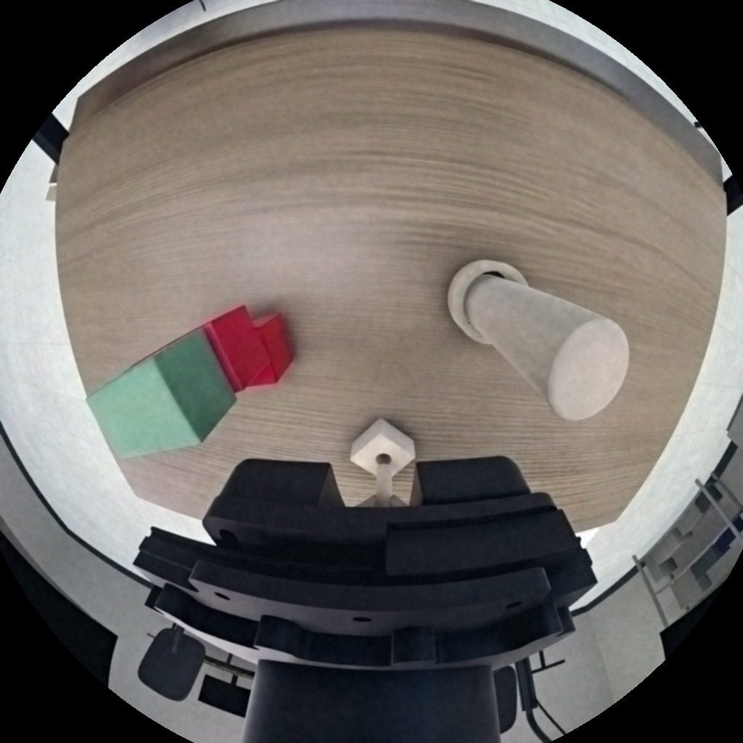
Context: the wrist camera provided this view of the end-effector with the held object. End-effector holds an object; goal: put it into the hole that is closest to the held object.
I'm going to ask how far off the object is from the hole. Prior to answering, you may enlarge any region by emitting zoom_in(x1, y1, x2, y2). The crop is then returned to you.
zoom_in(310, 430, 410, 530)
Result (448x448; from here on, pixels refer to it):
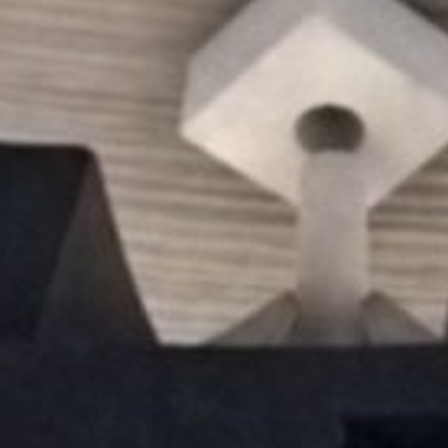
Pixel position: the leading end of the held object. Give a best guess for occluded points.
[332, 171]
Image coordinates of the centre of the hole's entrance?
[329, 133]
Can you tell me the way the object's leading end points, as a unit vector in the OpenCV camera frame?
[0.04, -0.44, 0.90]
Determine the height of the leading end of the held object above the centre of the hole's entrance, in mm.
3.5 mm
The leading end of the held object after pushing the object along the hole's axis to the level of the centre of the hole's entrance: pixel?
[333, 154]
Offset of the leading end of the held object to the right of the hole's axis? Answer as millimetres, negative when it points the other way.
0.5
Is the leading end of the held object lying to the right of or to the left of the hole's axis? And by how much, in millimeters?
right, 0.5 mm
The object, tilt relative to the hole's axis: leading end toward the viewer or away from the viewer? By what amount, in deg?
toward, 2°
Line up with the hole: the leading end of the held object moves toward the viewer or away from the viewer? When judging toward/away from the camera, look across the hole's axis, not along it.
toward
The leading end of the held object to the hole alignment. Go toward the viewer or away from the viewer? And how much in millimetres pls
toward, 4.0 mm
